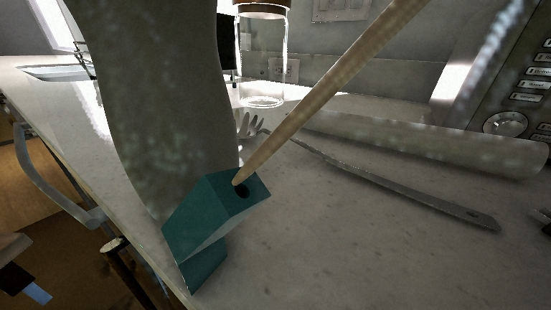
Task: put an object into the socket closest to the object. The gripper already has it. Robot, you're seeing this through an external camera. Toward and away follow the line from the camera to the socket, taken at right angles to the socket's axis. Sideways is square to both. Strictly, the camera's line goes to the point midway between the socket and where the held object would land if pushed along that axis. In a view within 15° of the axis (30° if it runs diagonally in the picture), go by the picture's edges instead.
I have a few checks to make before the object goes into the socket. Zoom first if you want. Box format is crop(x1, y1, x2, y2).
crop(170, 140, 280, 250)
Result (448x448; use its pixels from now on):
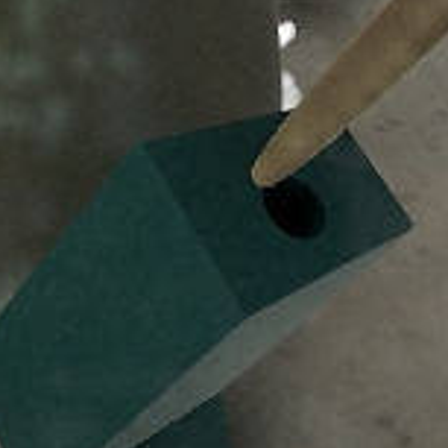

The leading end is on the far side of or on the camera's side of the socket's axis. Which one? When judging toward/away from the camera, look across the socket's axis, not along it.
camera's side

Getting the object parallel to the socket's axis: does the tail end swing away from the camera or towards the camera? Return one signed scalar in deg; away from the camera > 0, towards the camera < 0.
-0.6

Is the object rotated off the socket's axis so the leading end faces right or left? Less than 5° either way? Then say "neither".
neither

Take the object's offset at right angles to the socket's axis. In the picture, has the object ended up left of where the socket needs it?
Yes

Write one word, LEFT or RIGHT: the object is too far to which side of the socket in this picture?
LEFT
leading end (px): (259, 180)
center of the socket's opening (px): (294, 206)
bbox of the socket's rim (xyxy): [262, 175, 325, 238]
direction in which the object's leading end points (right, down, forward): [-0.65, 0.63, 0.43]
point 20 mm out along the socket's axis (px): (410, 93)
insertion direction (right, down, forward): [-0.64, 0.63, 0.44]

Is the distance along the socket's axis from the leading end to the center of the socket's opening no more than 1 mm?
no
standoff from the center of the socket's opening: 7.2 mm
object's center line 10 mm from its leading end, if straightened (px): (321, 115)
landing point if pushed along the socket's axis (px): (219, 221)
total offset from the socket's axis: 10.1 mm
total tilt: 0.6°
